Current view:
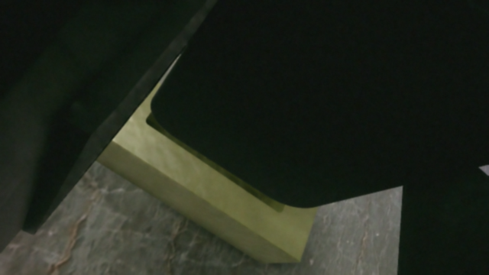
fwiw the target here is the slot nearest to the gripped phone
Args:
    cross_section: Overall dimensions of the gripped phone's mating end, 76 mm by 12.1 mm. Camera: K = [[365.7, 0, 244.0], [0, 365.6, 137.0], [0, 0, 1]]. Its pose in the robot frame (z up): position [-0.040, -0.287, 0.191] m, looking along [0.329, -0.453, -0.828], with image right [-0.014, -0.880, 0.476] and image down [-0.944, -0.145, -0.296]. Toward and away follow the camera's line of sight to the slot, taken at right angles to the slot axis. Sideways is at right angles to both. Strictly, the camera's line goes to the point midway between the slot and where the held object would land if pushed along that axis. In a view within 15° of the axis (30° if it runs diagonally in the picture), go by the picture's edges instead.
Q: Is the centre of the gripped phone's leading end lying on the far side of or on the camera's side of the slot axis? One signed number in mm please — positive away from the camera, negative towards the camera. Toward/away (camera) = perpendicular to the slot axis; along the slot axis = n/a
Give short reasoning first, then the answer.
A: Leading end at (227,157), slot at (223,157)
Gap along the axis ≈ 21.5 mm
Pushed straight in, it lands at (207,168)
Its miss has a component of 20.3 px towards the camera
Scale that way ≈ 1.88 px/mm
Offset = 20.3 / 1.88 = 10.8 mm
Answer: -10.8

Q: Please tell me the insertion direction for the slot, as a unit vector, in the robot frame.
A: [0.00, 0.00, -1.00]

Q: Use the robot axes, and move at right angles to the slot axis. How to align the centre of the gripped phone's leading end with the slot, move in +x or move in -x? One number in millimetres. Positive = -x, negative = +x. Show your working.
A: Move down in the image ≈ -0.7 mm, along [-0.83, -0.56, 0.00]
Move away from the camera ≈ 10.8 mm, along [0.56, -0.83, 0.00]
x: -0.7 × -0.83 + 10.8 × 0.56 = 6.6 mm
Answer: -6.6

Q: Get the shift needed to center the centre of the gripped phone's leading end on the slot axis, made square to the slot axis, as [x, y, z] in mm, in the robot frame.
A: [6.6, -8.6, 0.0]

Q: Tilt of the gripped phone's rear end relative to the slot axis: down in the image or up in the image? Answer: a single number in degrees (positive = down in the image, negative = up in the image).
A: -1

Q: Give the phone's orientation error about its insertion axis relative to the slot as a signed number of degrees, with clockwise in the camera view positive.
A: -2°

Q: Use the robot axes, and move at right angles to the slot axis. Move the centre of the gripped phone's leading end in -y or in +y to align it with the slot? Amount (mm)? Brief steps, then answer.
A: Move down in the image ≈ -0.7 mm, along [-0.83, -0.56, 0.00]
Move away from the camera ≈ 10.8 mm, along [0.56, -0.83, 0.00]
y: -0.7 × -0.56 + 10.8 × -0.83 = -8.6 mm
Answer: -y, 8.6 mm

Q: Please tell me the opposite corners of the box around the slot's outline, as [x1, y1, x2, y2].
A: [143, 96, 292, 214]

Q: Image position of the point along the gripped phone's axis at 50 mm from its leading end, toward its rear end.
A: (298,112)

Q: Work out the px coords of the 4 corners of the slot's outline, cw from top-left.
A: (162,96), (292,187), (281,214), (143,121)

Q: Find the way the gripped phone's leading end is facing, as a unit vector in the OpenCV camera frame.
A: [-0.47, 0.31, 0.83]

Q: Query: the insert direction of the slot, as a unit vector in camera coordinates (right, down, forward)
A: [-0.48, 0.30, 0.83]

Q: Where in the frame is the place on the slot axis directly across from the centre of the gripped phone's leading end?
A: (245,144)

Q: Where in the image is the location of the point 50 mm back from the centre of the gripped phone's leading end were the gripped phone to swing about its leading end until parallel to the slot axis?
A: (299,115)
